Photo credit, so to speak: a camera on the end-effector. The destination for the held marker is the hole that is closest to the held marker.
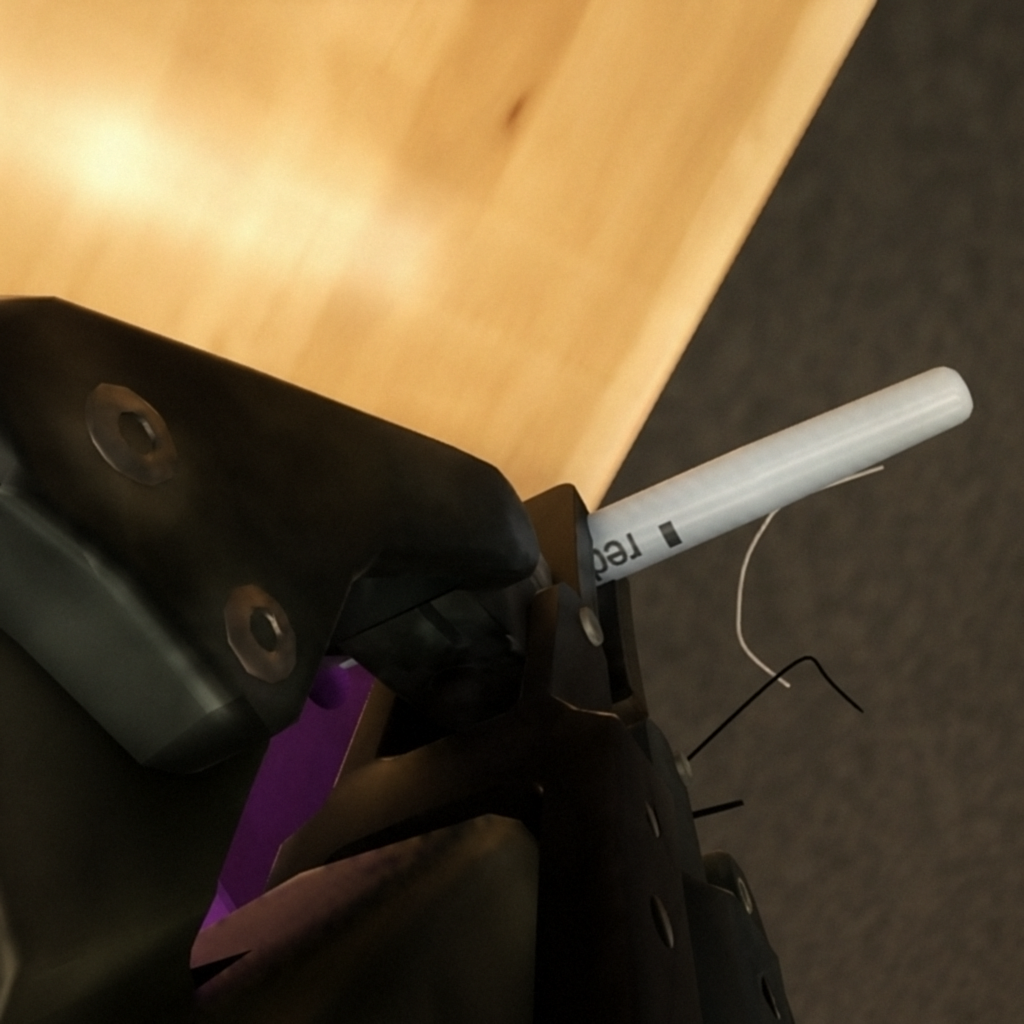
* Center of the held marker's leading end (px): (339, 663)
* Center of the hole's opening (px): (323, 671)
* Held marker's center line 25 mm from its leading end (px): (455, 612)
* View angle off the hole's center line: 53°
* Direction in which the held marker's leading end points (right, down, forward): [-0.86, 0.41, 0.31]
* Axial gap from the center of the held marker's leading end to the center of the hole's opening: 1.8 mm
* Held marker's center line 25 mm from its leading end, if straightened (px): (451, 612)
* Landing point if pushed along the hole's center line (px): (331, 667)
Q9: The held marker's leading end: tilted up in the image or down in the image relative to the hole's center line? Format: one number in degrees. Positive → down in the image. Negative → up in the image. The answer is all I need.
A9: -1
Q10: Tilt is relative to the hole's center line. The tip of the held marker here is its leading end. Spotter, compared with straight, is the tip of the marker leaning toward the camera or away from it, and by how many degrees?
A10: Toward the camera, 3°
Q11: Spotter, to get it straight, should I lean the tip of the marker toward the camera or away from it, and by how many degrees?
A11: Away from the camera, 3°
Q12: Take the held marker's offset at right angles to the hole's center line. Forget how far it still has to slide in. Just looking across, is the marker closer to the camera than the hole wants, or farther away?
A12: farther away
